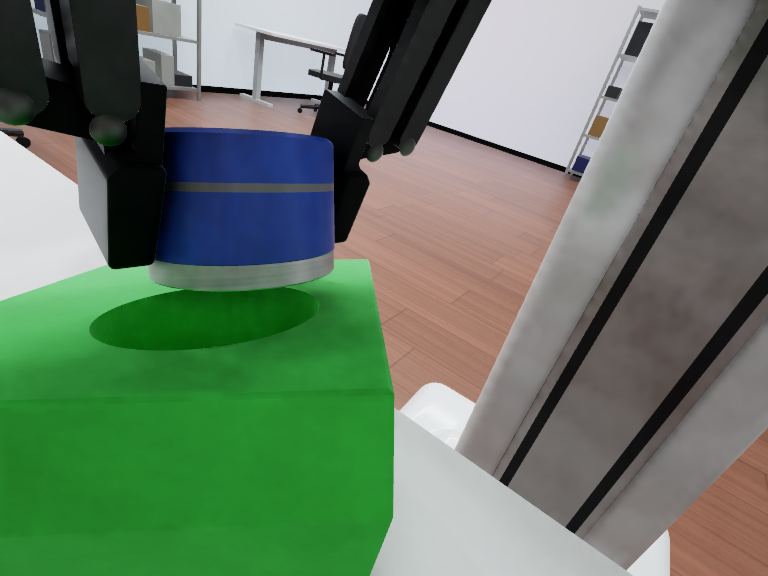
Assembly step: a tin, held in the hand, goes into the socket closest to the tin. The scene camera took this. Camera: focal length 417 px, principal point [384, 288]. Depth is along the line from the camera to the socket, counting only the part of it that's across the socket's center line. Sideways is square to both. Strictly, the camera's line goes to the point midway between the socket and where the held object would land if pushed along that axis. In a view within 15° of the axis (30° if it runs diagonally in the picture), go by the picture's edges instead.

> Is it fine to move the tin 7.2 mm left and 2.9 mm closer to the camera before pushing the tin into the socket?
Yes. It's already straight, so go ahead.

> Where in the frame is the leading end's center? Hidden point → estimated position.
[247, 269]

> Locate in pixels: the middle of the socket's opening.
[214, 309]

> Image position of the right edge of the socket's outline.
[317, 299]

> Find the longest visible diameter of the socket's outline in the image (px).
232 px

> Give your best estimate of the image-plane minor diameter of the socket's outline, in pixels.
61 px

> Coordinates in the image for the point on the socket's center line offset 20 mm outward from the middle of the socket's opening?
[204, 213]

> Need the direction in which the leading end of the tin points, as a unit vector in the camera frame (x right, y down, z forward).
[-0.02, 0.97, 0.25]

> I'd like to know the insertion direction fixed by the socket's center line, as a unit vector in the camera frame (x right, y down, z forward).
[0.00, 0.97, 0.25]

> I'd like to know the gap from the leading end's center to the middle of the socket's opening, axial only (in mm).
7.6 mm

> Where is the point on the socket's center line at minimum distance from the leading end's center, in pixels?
[211, 274]

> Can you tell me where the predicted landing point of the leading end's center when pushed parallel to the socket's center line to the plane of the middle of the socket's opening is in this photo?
[249, 302]
